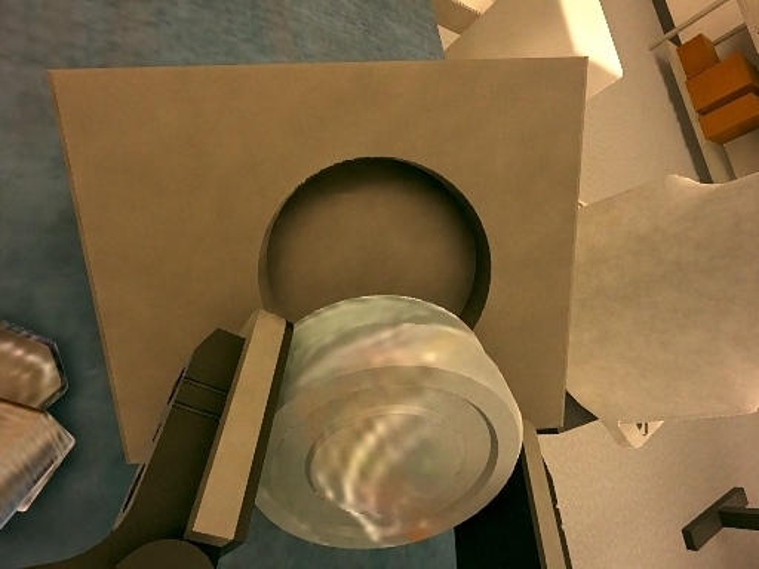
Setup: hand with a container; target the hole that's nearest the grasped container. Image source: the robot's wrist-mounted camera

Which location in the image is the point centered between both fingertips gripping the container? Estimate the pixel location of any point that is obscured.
(384, 403)
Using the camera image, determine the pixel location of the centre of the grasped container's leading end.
(373, 386)
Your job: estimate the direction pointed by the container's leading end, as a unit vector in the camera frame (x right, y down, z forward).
[-0.12, -0.51, 0.85]
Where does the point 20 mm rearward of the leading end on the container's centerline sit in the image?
(385, 461)
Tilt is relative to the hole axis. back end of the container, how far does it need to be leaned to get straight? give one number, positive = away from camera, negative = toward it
-16°
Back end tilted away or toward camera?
away
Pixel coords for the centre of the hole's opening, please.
(377, 277)
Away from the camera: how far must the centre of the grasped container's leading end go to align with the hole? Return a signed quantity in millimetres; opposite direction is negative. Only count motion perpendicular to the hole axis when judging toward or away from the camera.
-21
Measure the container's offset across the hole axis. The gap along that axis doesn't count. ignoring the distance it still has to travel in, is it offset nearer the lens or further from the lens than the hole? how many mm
further from the lens, 21 mm
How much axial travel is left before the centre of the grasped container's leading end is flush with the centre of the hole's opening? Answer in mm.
Hard to tell from nearly end-on: roughly 12 to 24 mm. A look from the side would settle it.
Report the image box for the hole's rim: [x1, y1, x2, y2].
[258, 156, 491, 383]
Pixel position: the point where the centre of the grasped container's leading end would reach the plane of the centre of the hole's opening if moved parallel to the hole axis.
(369, 359)
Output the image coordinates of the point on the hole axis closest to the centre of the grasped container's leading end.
(382, 293)
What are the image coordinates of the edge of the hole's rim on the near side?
(351, 158)
